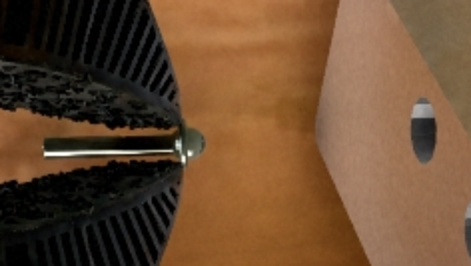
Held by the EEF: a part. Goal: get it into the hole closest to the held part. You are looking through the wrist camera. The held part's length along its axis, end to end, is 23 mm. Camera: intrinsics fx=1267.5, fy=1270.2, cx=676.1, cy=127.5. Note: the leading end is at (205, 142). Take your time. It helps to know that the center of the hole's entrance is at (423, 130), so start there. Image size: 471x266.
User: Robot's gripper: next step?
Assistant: Swing the part's rear end 12.1 degrees closer to the camera, pivoting on its leading end. Shift the part 7.4 mm closer to the camera. Then slide it straight in.
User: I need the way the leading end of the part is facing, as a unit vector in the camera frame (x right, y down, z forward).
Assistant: [0.93, -0.03, 0.37]
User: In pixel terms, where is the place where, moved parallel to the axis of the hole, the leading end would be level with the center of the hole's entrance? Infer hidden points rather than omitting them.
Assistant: (406, 136)
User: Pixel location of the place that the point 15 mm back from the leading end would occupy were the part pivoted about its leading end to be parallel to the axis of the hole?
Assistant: (101, 146)
